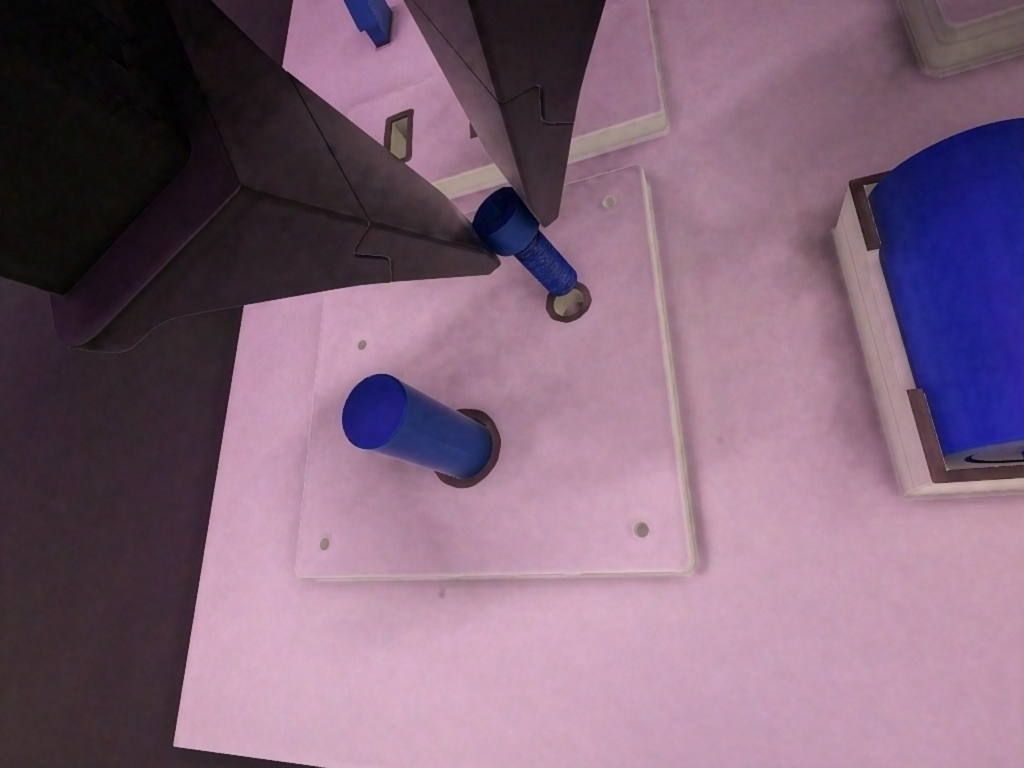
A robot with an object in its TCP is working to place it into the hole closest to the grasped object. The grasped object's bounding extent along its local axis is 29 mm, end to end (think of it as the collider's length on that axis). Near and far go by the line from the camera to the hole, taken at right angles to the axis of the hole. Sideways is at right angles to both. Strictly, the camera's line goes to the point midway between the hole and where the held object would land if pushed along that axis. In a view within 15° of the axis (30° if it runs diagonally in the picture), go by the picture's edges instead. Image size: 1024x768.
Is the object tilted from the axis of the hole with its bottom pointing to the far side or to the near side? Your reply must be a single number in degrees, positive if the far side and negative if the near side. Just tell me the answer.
-14.6
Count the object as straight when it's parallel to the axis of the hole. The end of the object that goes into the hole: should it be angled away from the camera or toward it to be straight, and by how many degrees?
Away from the camera, 14.6°
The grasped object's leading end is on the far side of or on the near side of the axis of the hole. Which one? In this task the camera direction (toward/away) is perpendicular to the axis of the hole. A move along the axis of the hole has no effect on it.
Near side
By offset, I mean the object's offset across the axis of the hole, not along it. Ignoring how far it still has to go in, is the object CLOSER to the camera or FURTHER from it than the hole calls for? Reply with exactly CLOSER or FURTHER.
CLOSER
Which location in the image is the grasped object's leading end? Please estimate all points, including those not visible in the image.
(563, 282)
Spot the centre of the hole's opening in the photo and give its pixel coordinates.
(567, 301)
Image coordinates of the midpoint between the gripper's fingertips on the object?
(511, 239)
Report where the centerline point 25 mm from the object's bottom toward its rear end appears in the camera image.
(503, 221)
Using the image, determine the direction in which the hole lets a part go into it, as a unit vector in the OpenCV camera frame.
[0.38, 0.30, 0.88]
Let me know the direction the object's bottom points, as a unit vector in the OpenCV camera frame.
[0.59, 0.40, 0.70]
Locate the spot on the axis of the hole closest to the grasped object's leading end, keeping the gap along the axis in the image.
(553, 279)
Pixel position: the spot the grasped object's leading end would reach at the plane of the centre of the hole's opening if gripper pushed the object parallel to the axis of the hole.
(577, 304)
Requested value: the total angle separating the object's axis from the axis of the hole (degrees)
17.1°
